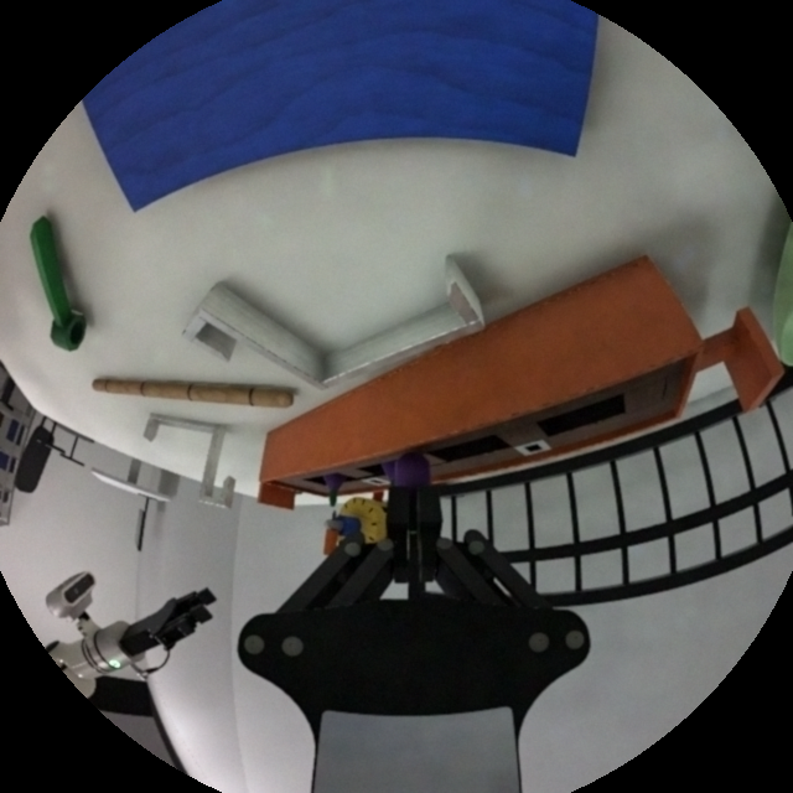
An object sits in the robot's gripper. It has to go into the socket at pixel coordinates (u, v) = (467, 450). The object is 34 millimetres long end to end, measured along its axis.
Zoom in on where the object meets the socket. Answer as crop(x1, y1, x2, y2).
crop(230, 310, 530, 610)
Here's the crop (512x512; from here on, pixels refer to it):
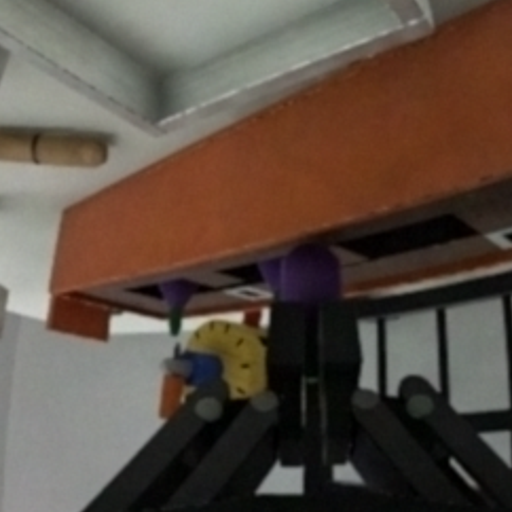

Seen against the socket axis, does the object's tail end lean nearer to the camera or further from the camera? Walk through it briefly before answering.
If it were straight, the object would be seen about 73° from end-on
It's seen about 61° from end-on
Its tail end leans 73 - 61 = 12° nearer to the camera, so its leading end points further from the camera
=> nearer

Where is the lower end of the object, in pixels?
[310, 252]

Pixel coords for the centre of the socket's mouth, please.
[405, 241]

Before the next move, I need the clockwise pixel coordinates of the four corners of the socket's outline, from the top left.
[325, 245], [450, 212], [483, 235], [369, 262]

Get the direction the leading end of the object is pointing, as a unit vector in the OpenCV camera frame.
[0.02, -0.76, 0.65]

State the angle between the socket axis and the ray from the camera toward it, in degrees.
72°

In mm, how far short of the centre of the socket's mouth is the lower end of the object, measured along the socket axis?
3.5 mm

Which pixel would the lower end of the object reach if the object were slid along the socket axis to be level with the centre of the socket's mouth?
[310, 239]
